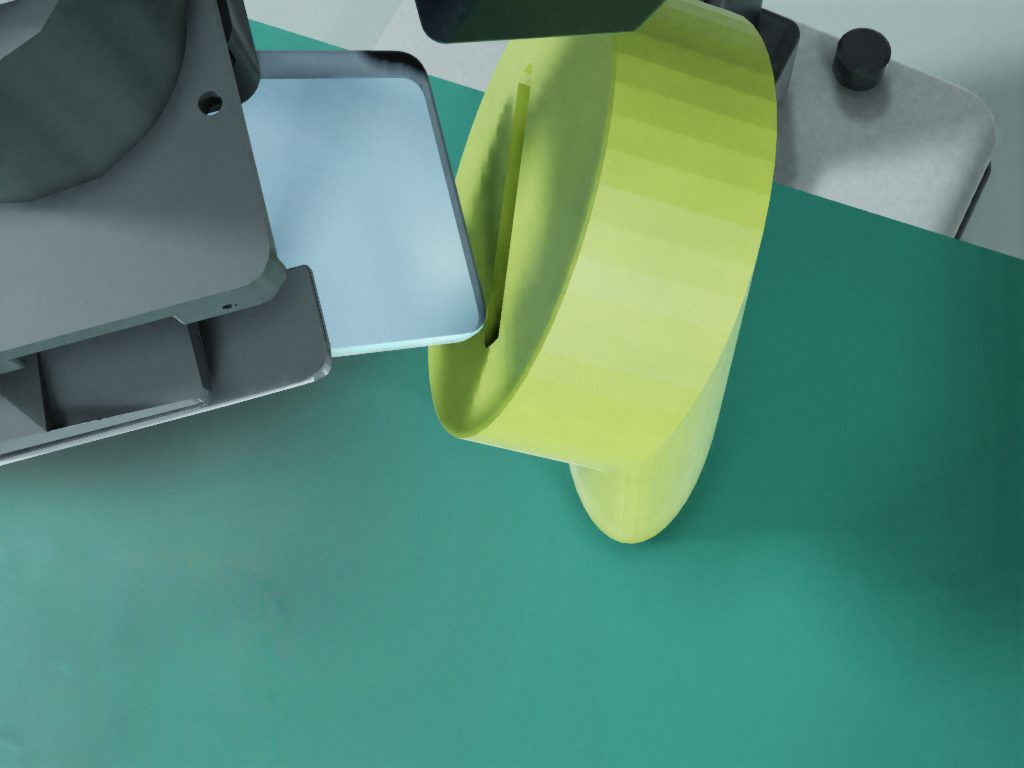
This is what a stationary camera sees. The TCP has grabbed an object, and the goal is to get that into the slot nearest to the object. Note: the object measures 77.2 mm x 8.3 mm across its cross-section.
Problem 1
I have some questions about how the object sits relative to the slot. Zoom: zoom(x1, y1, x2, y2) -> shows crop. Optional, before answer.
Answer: zoom(120, 0, 620, 500)
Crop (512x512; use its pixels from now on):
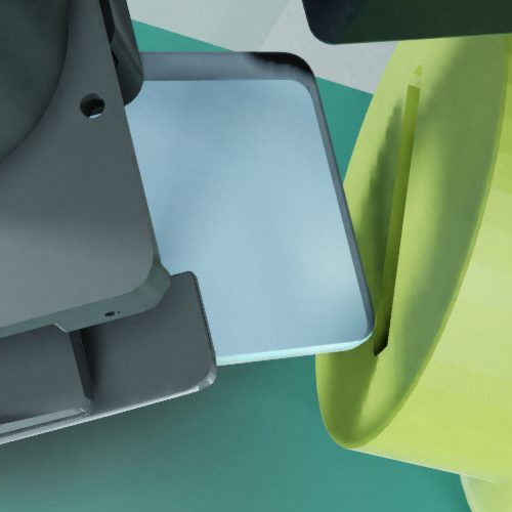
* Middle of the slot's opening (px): (398, 206)
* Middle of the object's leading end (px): (341, 197)
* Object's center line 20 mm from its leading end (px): (270, 201)
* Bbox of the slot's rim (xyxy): [374, 66, 421, 354]
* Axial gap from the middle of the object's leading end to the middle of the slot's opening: 14.8 mm
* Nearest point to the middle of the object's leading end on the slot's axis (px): (343, 190)
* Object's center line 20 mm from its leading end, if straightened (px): (264, 175)
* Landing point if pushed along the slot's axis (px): (396, 212)
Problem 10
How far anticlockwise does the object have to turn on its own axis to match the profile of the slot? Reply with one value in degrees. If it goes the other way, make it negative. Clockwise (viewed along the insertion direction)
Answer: -1
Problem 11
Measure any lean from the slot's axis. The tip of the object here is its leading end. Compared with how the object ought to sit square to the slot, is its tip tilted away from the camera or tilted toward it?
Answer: Away from the camera
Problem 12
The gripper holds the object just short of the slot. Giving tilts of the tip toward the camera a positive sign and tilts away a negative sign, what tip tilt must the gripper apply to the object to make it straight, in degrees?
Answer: +18°
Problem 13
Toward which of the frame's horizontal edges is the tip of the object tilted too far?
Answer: Toward the top edge
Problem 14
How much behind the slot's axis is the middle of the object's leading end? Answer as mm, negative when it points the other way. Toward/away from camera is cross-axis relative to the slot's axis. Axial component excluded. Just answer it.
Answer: 0.5
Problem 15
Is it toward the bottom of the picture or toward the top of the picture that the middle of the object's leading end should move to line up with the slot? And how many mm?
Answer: 1.7 mm up
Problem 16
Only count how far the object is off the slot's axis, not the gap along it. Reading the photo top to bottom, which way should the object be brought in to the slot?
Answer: Toward the top
